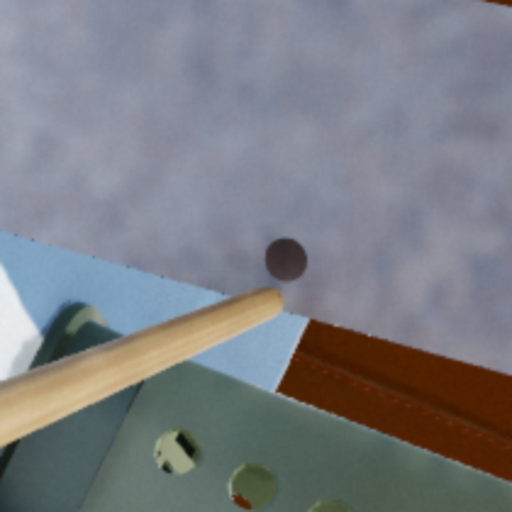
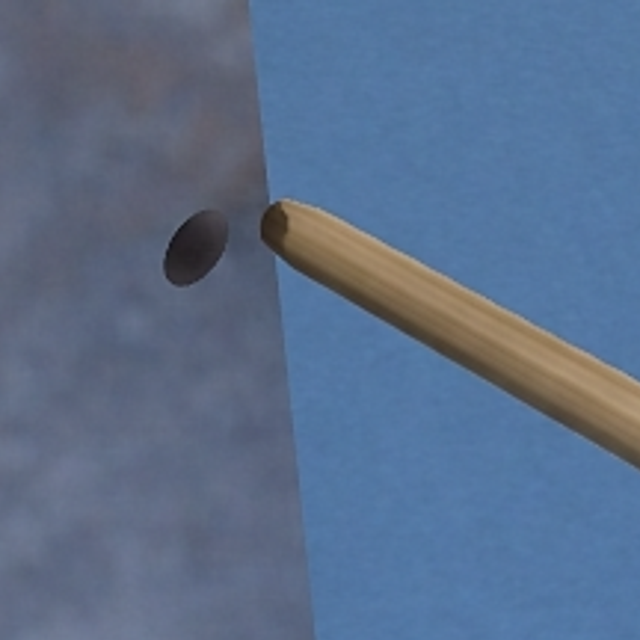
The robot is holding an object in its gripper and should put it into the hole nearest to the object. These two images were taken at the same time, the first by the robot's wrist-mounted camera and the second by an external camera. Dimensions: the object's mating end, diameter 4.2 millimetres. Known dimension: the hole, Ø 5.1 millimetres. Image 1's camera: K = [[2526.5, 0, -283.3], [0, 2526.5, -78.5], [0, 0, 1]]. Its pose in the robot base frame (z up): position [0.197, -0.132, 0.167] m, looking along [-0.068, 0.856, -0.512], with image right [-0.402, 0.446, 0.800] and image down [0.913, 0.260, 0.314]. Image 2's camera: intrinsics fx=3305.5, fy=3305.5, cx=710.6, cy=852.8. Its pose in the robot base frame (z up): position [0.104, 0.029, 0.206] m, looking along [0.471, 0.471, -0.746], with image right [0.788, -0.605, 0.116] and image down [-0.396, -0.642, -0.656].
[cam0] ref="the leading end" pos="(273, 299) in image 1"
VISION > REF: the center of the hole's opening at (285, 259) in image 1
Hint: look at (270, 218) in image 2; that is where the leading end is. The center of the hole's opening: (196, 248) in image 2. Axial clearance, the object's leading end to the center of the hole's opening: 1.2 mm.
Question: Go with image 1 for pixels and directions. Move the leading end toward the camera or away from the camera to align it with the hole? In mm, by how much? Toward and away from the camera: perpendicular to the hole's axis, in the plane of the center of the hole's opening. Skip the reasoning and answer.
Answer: Toward, 1.8 mm
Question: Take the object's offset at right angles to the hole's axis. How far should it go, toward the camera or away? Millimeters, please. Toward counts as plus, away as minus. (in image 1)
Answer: +1.8 mm
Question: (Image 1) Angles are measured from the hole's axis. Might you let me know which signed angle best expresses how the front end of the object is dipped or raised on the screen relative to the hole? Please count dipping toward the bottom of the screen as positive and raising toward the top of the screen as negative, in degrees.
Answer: -5°
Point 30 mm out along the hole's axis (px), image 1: (195, 268)
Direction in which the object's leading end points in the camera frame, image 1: [0.50, 0.00, 0.86]
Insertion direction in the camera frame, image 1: [0.51, 0.08, 0.85]
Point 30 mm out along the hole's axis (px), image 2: (569, 513)
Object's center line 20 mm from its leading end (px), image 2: (532, 366)
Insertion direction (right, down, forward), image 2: [-0.74, -0.56, 0.37]
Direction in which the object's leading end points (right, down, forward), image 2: [-0.79, -0.49, 0.36]
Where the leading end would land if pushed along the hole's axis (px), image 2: (255, 208)
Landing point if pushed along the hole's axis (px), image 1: (276, 299)
